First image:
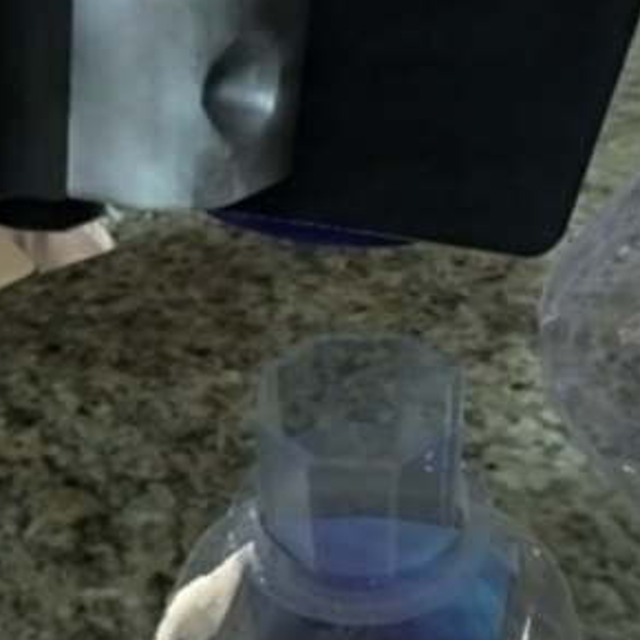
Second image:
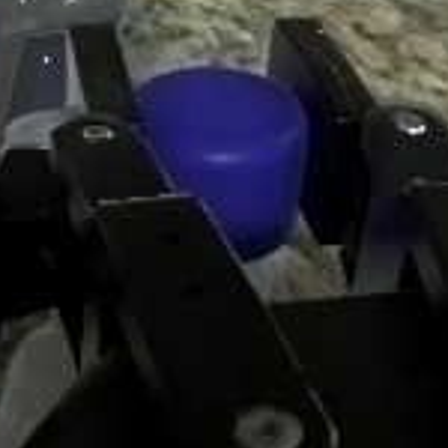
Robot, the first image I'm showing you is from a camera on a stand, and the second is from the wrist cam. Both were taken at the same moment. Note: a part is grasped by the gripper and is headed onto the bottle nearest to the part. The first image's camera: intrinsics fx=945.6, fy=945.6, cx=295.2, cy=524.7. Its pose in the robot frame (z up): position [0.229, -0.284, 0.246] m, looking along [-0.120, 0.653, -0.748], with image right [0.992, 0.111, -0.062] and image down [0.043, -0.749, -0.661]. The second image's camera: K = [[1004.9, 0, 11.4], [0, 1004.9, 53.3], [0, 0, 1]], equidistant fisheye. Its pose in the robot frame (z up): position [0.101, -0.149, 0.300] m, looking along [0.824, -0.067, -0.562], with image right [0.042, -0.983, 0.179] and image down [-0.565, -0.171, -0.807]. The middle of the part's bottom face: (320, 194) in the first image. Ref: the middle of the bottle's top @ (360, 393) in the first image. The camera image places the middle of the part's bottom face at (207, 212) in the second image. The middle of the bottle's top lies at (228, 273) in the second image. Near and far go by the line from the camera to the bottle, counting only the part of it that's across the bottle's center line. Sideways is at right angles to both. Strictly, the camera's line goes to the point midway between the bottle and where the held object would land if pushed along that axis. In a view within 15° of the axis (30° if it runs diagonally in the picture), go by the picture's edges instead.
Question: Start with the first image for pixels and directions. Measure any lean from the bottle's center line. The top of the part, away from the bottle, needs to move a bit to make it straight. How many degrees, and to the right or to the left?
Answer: 9° to the left
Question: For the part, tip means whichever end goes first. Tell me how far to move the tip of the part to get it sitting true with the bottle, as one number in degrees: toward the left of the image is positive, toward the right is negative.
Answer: -9°
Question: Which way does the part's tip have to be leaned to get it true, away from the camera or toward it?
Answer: Away
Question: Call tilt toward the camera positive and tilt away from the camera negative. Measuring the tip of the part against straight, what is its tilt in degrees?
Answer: +12°
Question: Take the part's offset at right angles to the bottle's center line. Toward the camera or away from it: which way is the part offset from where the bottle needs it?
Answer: Away
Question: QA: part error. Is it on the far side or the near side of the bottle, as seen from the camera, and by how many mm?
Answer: Far side, 10.5 mm
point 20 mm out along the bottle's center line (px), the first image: (357, 228)
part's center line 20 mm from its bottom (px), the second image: (215, 104)
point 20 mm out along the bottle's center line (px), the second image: (266, 192)
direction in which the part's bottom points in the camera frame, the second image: [0.04, 0.90, 0.44]
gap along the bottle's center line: 17.7 mm
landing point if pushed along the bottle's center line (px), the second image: (177, 284)
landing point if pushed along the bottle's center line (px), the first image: (327, 335)
